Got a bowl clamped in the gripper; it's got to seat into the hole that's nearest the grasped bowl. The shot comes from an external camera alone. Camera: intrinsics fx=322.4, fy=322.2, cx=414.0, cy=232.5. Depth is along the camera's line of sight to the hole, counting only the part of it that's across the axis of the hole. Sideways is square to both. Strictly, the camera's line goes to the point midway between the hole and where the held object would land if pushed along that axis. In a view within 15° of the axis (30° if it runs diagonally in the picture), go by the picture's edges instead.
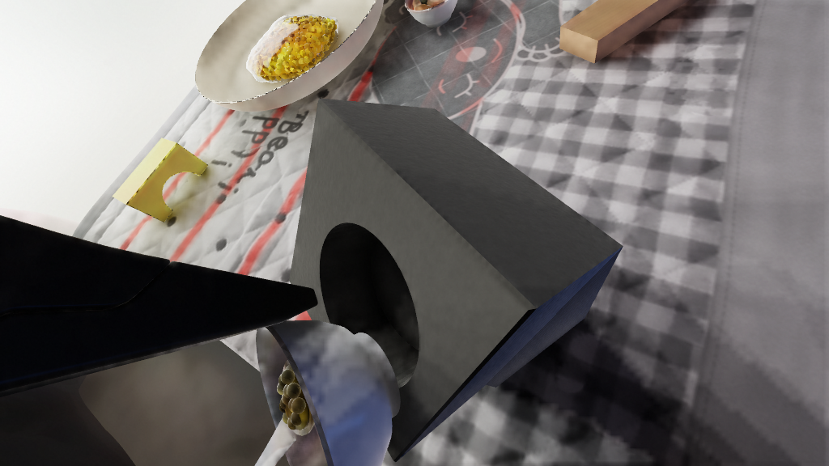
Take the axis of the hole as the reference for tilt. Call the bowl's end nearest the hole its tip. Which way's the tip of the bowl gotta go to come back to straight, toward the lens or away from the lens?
Away
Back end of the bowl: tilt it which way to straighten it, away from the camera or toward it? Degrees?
Toward the camera, 3°
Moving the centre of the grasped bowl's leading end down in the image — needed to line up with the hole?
No
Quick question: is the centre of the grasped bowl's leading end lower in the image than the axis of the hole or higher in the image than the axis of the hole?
Lower
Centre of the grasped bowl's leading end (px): x=373, y=373
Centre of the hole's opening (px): x=360, y=305
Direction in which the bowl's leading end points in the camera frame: [0.76, -0.21, 0.61]
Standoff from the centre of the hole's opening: 1.7 mm
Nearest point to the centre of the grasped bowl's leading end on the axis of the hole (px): x=354, y=308
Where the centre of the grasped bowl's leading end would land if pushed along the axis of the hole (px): x=379, y=370
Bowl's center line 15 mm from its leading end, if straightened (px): x=315, y=408
